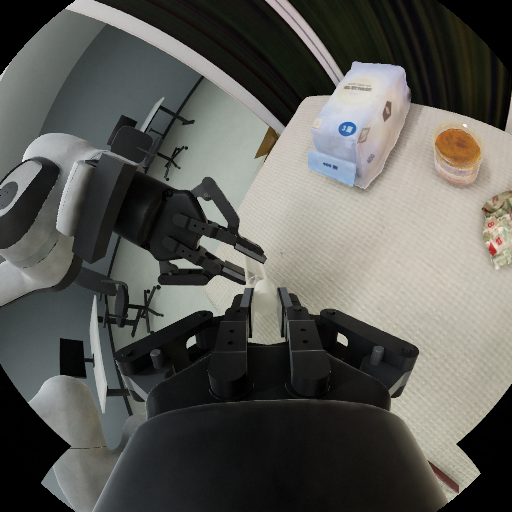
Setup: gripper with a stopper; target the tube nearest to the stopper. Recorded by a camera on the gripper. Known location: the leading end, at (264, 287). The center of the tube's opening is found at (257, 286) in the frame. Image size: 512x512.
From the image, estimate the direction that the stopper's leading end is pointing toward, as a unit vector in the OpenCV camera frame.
[0.02, -0.27, 0.96]
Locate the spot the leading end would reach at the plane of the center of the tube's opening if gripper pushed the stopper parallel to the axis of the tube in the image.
(263, 284)
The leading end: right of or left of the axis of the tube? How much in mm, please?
right, 5.4 mm
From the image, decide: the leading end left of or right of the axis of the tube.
right
